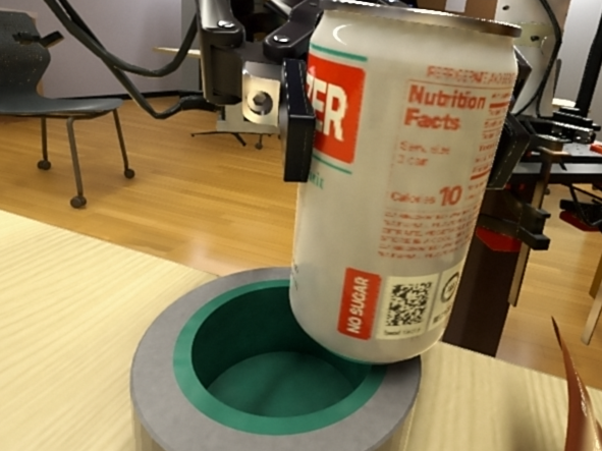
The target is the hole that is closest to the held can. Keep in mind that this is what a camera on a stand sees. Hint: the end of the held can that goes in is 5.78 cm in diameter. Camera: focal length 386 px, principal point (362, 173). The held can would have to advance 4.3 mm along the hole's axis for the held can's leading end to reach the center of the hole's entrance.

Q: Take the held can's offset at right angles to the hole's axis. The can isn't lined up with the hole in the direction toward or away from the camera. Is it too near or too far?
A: Too far

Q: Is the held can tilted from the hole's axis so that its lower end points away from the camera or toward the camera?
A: away

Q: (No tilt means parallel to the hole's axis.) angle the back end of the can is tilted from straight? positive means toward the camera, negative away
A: +5°
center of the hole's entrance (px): (287, 337)
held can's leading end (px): (366, 314)
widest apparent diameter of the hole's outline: 183 px
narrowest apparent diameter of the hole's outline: 130 px
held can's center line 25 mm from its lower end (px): (376, 257)
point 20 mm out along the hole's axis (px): (291, 288)
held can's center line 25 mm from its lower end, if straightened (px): (375, 254)
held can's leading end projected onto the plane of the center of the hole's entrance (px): (364, 323)
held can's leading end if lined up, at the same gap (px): (288, 327)
